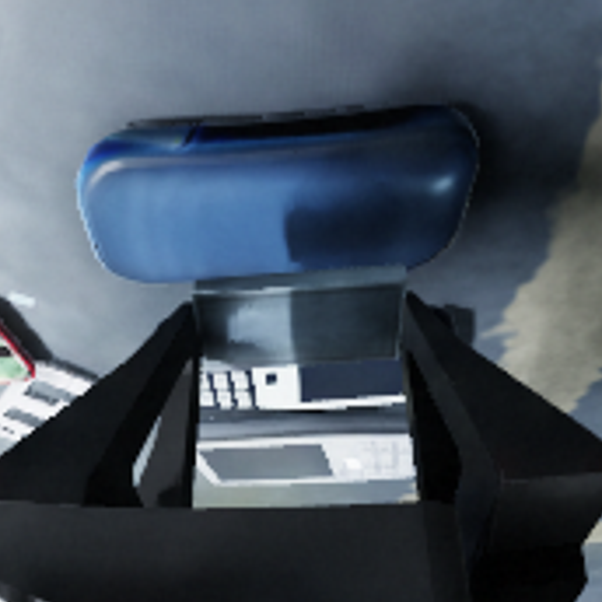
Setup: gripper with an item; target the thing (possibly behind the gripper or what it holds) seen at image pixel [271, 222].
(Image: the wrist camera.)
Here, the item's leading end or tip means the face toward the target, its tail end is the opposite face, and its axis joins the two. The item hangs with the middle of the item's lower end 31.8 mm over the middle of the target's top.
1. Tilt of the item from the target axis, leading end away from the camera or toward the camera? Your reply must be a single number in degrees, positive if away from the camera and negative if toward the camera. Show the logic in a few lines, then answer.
If it were straight, the item would be seen about 53° from end-on
It's seen about 47° from end-on
Its tail end leans 53 - 47 = 6° toward the camera, so its leading end points away from the camera
Answer: 6
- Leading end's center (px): (297, 313)
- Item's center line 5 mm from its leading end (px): (297, 328)
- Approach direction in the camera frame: [0.03, -0.83, 0.56]
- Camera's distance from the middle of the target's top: 17.9 cm
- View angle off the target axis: 45°
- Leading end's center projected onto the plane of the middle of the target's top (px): (297, 224)
